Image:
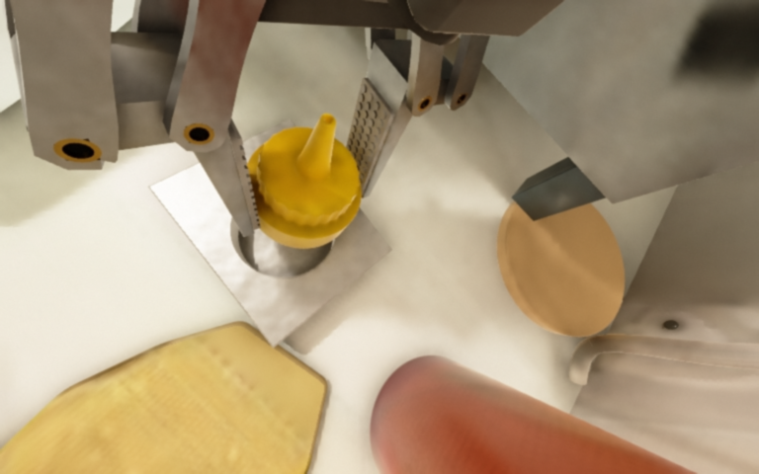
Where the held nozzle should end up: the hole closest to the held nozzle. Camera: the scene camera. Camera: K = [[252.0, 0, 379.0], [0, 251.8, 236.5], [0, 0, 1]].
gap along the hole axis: 6.4 mm
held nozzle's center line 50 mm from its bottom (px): (320, 146)
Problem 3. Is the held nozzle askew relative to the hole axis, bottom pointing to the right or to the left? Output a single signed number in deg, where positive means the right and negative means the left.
-8
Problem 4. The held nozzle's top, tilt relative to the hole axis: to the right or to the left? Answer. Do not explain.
right
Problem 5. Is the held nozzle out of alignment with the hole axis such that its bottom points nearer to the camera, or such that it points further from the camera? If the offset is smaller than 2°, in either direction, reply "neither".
nearer
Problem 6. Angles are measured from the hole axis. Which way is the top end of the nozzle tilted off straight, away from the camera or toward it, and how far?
Away from the camera, 3 degrees
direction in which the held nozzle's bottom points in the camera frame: [-0.40, 0.27, 0.88]
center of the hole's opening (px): (286, 227)
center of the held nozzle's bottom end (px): (302, 200)
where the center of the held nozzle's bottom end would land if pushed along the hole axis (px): (302, 204)
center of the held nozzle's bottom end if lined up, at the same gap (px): (285, 224)
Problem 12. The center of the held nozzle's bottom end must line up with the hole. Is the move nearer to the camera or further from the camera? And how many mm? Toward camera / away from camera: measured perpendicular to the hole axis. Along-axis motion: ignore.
nearer, 11.9 mm
